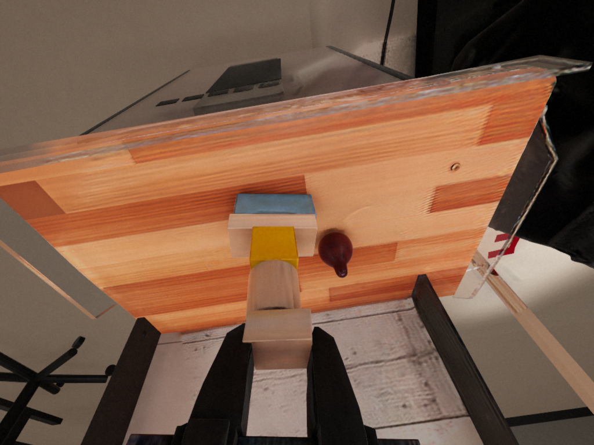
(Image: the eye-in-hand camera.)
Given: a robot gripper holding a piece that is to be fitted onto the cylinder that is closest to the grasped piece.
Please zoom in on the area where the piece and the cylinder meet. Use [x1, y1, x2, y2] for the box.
[220, 280, 340, 400]
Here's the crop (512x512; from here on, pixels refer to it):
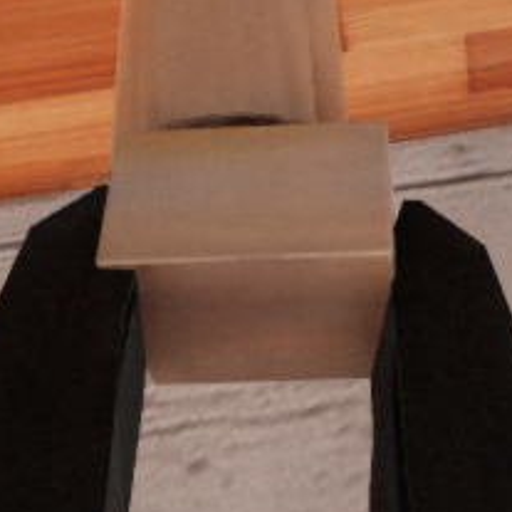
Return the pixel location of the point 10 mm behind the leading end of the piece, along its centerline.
[263, 281]
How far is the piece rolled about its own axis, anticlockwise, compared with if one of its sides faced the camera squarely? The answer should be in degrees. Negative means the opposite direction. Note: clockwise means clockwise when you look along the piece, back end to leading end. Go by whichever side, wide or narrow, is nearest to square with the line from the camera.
9
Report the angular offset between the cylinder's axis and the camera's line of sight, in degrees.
61
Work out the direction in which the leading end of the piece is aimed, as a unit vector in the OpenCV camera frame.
[0.00, -0.63, 0.78]
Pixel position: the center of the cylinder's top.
[232, 184]
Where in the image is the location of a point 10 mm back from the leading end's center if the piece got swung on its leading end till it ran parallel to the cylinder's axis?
[271, 281]
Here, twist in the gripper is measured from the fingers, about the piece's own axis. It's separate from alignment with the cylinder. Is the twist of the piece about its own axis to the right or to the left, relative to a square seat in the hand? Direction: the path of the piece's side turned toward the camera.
Left
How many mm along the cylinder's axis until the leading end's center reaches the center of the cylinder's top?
2.4 mm
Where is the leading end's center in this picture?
[268, 194]
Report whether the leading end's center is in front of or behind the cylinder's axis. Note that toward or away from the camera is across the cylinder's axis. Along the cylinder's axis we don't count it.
In front
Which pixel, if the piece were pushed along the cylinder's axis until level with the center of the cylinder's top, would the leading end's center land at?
[267, 174]
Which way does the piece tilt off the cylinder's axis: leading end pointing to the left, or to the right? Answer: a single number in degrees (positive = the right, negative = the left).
5
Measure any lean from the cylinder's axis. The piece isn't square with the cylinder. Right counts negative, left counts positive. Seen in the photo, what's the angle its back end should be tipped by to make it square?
-5°
